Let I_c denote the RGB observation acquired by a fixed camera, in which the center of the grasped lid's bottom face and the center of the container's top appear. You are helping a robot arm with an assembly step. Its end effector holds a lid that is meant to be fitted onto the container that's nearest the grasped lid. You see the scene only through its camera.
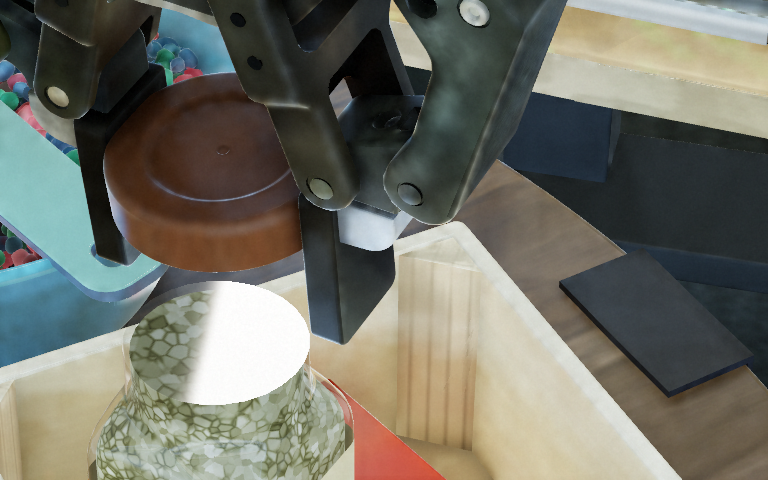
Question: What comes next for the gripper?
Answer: Swing the lid's top 5° right and 3° away from the camera, pivoting on its leading end. Shift the lid 3.6 mm left and 1.9 mm towards the camera. Then slide it straight on.

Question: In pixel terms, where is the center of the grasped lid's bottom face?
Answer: (229, 192)

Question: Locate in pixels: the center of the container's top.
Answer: (216, 340)

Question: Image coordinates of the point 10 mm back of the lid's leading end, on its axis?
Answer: (223, 152)

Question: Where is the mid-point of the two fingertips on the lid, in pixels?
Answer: (246, 275)

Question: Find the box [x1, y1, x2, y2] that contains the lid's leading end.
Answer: [111, 114, 348, 273]

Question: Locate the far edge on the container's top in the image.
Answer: (214, 279)

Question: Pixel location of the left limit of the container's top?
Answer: (121, 343)

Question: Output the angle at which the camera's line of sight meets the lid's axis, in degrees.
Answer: 48°

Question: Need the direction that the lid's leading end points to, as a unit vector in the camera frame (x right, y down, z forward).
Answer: [0.08, 0.73, 0.68]

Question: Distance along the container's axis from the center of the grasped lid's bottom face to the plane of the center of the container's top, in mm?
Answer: 35.7 mm

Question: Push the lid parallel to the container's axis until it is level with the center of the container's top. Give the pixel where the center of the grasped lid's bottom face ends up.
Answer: (233, 333)

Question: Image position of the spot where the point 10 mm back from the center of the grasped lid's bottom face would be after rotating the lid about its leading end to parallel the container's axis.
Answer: (228, 150)
